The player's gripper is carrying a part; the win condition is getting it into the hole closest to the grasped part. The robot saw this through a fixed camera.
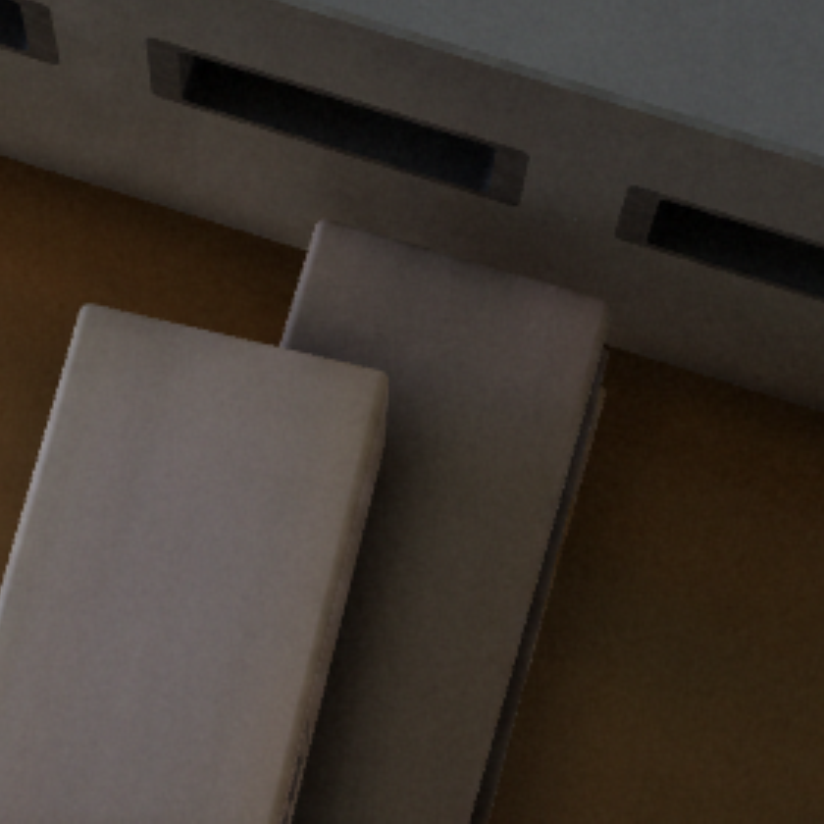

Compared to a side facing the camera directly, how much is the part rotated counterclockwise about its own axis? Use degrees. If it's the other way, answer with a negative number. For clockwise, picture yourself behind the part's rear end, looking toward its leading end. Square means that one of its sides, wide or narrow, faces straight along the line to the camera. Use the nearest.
6
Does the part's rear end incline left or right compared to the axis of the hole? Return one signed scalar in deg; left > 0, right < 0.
-3
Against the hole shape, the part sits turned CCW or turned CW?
CCW
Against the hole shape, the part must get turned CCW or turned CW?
CW
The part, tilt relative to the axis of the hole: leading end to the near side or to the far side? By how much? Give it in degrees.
12° to the far side
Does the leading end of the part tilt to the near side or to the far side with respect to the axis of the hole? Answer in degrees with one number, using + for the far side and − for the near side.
12
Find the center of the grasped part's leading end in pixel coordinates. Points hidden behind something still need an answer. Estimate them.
[235, 369]
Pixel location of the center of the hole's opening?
[335, 123]
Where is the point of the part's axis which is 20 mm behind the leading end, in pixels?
[173, 604]
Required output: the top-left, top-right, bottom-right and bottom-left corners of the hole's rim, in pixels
[177, 50], [496, 148], [488, 194], [181, 99]
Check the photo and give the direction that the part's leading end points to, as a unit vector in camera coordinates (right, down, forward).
[0.27, -0.85, 0.45]
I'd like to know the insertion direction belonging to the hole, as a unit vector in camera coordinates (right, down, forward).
[0.32, -0.91, 0.25]
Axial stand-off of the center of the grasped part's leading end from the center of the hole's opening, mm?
21 mm
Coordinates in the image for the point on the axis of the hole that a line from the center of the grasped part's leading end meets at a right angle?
[254, 373]
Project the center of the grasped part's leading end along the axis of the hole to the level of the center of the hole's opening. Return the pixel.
[316, 120]
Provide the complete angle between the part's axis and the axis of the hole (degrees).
12
